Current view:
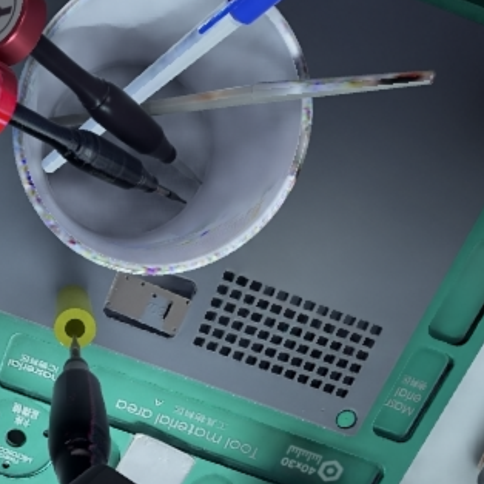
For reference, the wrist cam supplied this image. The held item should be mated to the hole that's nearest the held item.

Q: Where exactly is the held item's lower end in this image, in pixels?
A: (74, 335)
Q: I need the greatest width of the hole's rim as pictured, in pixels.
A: 21
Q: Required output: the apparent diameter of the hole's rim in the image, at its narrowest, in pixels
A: 20
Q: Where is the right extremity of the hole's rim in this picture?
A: (85, 328)
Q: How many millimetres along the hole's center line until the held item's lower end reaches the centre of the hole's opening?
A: 15.7 mm
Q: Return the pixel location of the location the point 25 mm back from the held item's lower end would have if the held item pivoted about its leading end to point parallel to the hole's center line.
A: (76, 358)
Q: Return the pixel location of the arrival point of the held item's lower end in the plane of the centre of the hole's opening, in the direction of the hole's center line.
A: (73, 324)
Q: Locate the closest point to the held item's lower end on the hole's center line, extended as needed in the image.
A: (75, 340)
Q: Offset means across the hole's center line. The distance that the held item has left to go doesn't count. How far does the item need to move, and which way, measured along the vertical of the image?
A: 1.7 mm toward the bottom
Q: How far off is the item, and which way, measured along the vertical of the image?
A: 1.7 mm toward the top
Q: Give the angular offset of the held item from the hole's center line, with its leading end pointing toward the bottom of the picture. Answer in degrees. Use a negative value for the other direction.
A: 0.6
